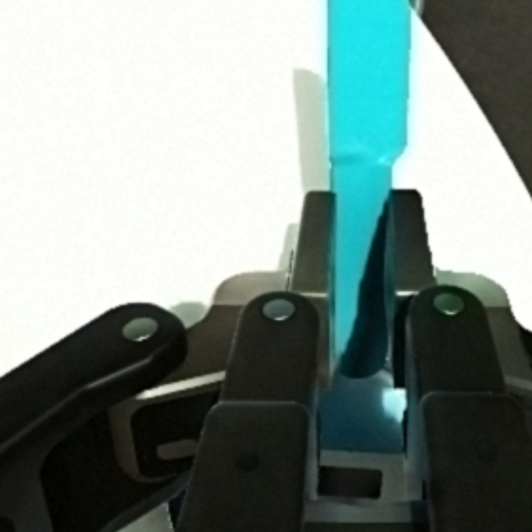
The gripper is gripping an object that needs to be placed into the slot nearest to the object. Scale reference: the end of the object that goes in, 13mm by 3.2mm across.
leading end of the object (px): (359, 375)
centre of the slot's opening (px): (342, 481)
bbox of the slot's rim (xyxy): [301, 464, 383, 499]
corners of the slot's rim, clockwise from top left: (307, 464), (383, 469), (380, 499), (301, 494)
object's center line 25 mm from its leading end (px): (360, 284)
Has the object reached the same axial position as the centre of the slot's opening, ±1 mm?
no
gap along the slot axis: 27.1 mm
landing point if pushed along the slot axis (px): (359, 466)
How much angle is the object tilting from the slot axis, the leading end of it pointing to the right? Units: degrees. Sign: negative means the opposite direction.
0
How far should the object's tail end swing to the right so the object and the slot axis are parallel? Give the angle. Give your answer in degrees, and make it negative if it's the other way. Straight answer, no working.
0
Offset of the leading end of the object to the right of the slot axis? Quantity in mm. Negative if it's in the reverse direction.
4.0
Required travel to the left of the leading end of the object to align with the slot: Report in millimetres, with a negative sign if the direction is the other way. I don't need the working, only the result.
4.0
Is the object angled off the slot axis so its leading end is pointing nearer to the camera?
no
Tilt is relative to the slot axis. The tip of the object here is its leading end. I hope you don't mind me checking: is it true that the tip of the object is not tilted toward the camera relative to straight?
Yes
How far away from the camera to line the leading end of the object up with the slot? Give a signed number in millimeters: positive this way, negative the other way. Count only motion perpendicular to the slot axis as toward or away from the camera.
-4.6
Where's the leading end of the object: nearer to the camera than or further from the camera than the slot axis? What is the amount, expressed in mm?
4.6 mm further
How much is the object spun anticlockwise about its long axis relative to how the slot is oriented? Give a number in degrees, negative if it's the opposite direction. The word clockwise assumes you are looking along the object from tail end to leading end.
11
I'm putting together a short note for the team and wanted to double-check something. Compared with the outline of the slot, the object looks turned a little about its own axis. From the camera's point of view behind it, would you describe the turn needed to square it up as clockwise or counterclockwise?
Clockwise
